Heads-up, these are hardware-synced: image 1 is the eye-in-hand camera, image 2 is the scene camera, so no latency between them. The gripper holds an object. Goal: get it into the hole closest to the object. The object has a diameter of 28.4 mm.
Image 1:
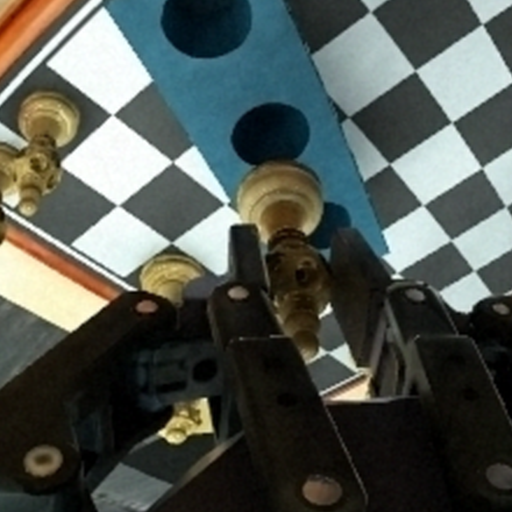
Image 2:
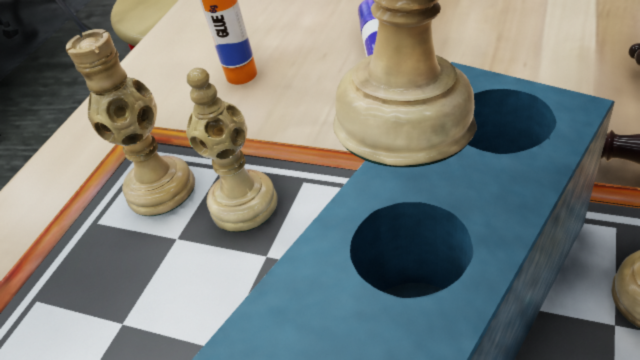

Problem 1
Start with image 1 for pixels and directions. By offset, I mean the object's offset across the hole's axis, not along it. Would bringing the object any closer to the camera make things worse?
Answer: Yes
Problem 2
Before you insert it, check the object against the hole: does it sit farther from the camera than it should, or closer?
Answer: Closer
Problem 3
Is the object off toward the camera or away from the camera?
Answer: toward the camera
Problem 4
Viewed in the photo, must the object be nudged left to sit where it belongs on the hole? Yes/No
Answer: No
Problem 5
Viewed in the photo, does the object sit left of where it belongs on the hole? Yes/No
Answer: Yes
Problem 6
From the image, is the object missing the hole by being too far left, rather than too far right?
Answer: Yes
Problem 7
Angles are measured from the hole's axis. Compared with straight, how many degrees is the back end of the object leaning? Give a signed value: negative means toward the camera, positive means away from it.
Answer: -7.5°
